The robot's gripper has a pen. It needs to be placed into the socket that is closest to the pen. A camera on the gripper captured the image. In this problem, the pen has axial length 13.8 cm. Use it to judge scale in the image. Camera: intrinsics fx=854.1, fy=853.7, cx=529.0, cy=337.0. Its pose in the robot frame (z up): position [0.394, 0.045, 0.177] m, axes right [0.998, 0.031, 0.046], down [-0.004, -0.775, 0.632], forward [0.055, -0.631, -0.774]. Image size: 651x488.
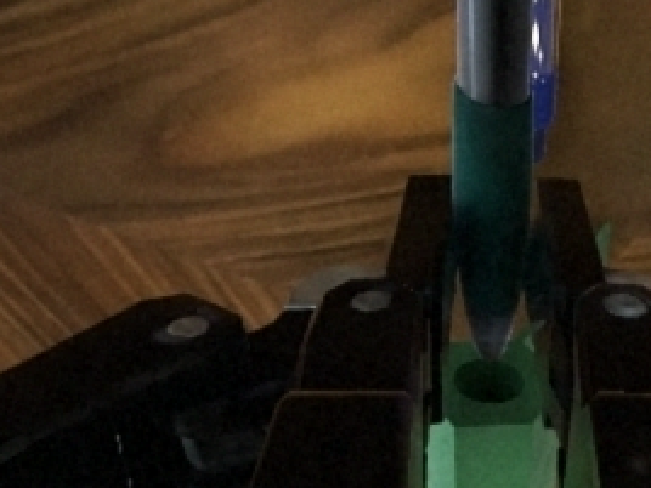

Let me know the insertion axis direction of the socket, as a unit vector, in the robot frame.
[0.00, -1.00, 0.00]
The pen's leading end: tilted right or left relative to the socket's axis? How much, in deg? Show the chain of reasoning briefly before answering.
Leading end at (489, 356)
50 mm back along its center line: (496, 98)
If it were straight, that would be at (491, 77)
The difference has a component of 5.0 px right
At about 7.49 px/mm, that's 5.0 / 7.49 = 0.7 mm
Its back end leans asin(0.7 / 50) = 1° that way, so its leading end points left
Final answer: left, 1°
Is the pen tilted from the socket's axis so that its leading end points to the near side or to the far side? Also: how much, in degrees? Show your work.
If it were straight, the pen would be seen about 50° from end-on
It's seen about 43° from end-on
Its back end leans 50 - 43 = 7° to the near side, so its leading end points to the far side
Final answer: far side, 7°
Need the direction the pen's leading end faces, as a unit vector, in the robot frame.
[-0.01, -0.99, -0.12]
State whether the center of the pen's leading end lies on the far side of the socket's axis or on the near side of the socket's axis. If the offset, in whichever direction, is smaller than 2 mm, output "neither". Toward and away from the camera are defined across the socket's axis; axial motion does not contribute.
near side
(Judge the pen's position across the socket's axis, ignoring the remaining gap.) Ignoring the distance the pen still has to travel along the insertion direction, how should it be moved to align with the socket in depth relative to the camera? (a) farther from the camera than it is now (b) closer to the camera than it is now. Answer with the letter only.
a
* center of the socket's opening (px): (488, 380)
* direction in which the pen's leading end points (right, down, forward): [-0.05, 0.69, 0.72]
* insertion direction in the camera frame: [-0.03, 0.77, 0.63]
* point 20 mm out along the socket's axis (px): (489, 293)
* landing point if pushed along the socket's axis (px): (489, 397)
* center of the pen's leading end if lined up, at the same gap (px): (489, 339)
